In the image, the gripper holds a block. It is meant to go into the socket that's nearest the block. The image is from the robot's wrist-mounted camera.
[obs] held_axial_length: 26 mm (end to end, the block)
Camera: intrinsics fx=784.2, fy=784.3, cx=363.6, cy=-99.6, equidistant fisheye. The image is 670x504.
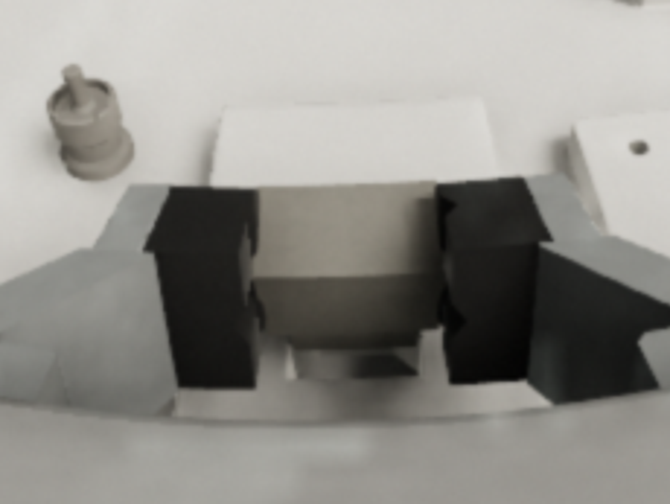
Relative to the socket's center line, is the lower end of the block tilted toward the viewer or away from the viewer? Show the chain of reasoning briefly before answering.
If it were straight, the block would be seen about 32° from end-on
It's seen about 25° from end-on
Its back end leans 32 - 25 = 7° toward the viewer, so its lower end points away from the viewer
=> away
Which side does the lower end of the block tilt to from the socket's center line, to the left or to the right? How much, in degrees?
0°
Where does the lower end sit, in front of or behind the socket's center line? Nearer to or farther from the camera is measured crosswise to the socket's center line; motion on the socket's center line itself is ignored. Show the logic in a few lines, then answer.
Lower end at (354, 323), socket at (354, 348)
Gap along the axis ≈ 4.4 mm
Pushed straight in, it lands at (355, 339)
Its miss has a component of 8.9 px away from the viewer
Scale that way ≈ 5.84 px/mm
Offset = 8.9 / 5.84 = 1.5 mm
=> behind
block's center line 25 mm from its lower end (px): (347, 232)
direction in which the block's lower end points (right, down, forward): [0.02, 0.82, 0.57]
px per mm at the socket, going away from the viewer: 5.9
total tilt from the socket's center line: 8°
